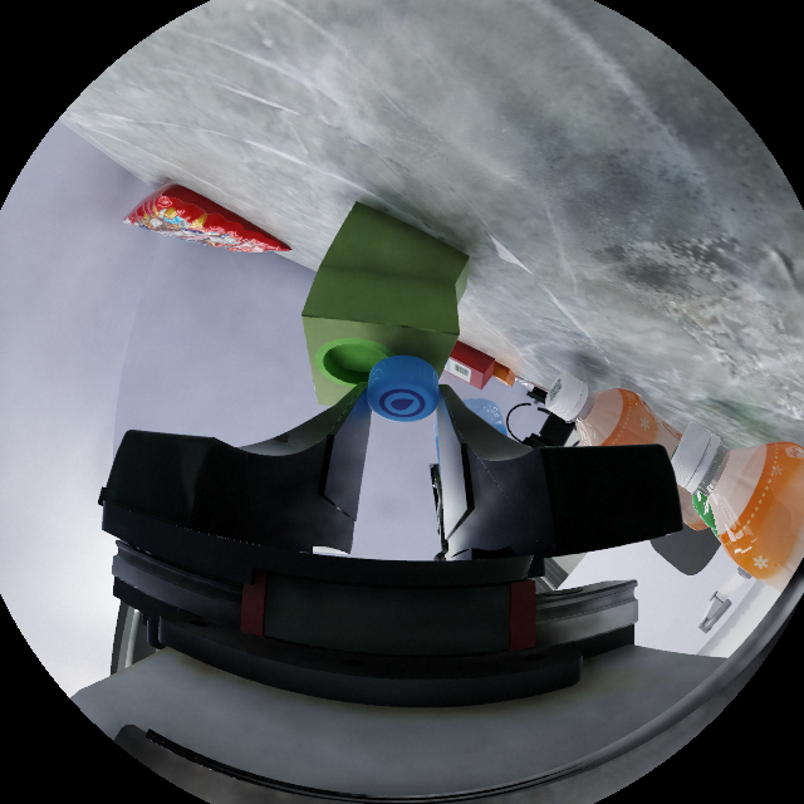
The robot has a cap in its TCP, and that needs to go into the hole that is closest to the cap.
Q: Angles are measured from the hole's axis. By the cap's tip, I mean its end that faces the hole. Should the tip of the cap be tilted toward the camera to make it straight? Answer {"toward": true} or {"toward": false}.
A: {"toward": true}
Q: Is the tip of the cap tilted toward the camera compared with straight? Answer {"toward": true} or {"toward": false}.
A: {"toward": false}
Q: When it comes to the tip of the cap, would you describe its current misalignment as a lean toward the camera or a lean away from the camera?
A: Away
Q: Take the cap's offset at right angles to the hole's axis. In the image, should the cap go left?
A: Yes
